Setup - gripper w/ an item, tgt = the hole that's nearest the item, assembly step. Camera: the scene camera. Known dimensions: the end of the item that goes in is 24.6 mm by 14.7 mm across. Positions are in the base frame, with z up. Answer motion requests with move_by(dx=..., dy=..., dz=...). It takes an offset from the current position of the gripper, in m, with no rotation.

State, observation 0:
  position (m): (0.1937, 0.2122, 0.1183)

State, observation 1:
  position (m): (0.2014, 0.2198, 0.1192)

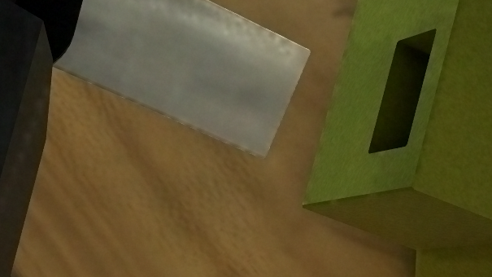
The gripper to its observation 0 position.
move_by(dx=-0.0077, dy=-0.0076, dz=-0.0009)
